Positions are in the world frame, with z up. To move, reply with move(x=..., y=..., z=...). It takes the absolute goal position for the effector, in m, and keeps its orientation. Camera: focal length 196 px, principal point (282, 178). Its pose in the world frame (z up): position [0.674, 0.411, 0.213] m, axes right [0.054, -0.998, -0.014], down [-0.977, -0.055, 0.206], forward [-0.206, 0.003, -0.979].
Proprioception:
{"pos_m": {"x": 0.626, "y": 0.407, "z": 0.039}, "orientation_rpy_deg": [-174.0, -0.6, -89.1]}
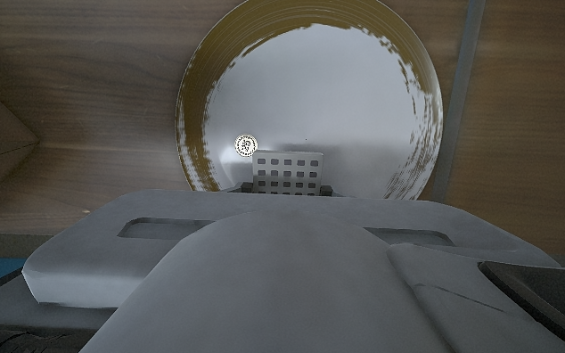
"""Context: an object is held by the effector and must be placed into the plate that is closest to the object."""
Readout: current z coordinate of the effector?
0.039
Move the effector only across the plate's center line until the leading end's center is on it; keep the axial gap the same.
move(x=0.675, y=0.389, z=0.039)
